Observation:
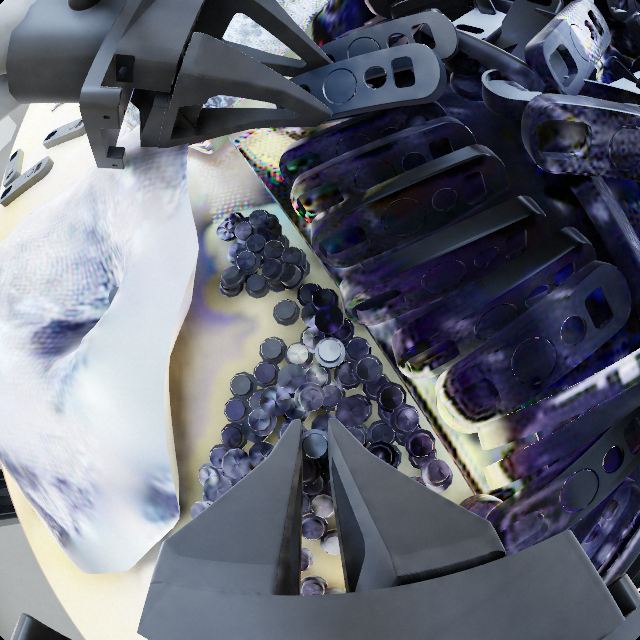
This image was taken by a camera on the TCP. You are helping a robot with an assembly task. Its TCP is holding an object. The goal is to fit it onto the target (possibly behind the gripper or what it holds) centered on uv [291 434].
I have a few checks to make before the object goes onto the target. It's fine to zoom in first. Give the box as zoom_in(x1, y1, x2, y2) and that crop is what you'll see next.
zoom_in(250, 400, 360, 510)
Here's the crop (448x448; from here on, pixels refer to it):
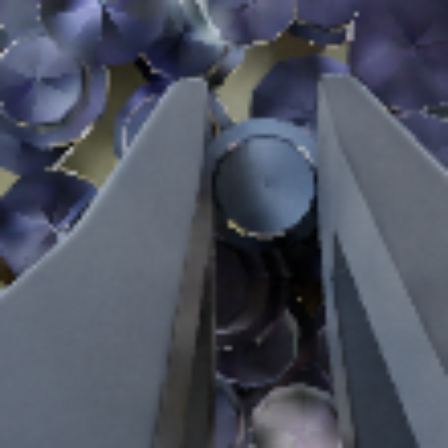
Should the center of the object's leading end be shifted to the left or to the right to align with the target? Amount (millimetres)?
Left, 10 mm
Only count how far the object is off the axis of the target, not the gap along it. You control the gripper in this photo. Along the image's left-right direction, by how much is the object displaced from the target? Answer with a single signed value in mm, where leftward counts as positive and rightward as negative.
-10 mm
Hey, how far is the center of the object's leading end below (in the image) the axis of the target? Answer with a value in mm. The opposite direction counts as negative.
4
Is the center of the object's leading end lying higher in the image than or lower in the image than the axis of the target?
Lower
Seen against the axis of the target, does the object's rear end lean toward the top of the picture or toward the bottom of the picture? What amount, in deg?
Up, 3°
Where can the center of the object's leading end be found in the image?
(263, 184)
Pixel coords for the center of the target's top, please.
(168, 140)
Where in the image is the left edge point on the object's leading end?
(194, 183)
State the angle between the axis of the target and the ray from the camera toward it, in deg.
9°
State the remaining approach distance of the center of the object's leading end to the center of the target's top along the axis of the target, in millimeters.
Hard to tell from nearly end-on: roughly 3 to 17 mm. A side view would help.
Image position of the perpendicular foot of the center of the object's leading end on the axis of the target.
(159, 142)
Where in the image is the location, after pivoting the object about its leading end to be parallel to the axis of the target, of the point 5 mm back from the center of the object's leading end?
(259, 188)
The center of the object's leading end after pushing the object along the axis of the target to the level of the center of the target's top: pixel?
(267, 179)
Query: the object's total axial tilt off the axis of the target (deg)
7°
